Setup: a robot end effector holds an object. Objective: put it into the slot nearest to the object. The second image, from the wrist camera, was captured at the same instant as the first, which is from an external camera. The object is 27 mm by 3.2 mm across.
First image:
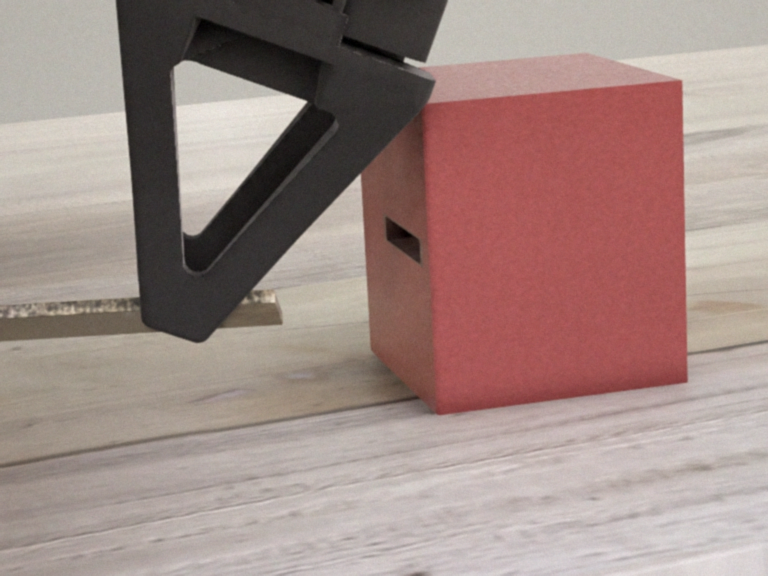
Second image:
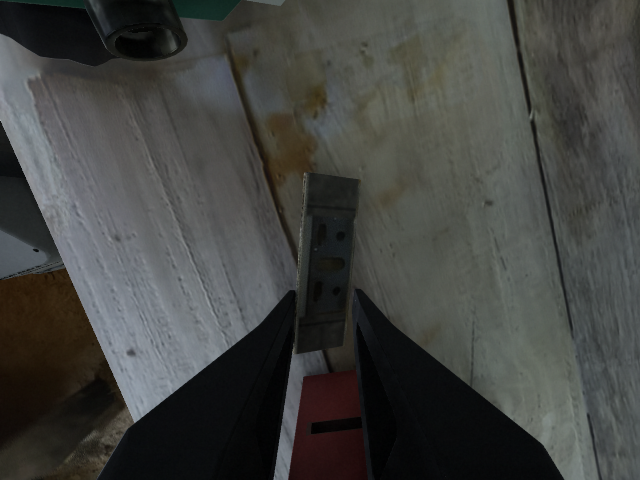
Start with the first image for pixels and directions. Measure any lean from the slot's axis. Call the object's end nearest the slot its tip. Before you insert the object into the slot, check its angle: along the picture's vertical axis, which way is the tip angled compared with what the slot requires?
Down
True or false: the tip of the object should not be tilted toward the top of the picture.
False
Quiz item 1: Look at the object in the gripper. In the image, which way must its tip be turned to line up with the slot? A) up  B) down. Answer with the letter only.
A
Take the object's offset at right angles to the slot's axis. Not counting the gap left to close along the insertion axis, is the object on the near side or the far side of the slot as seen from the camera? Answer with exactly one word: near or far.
near
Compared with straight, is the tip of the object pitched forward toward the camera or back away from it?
The tip is pitched forward toward the camera.
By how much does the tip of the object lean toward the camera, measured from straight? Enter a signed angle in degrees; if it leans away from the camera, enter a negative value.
14°
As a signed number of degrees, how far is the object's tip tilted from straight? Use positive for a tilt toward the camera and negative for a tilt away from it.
+14°
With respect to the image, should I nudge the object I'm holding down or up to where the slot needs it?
up
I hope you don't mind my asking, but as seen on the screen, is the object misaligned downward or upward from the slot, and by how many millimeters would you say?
Downward, 12 mm
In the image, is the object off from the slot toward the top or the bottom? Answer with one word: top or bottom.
bottom
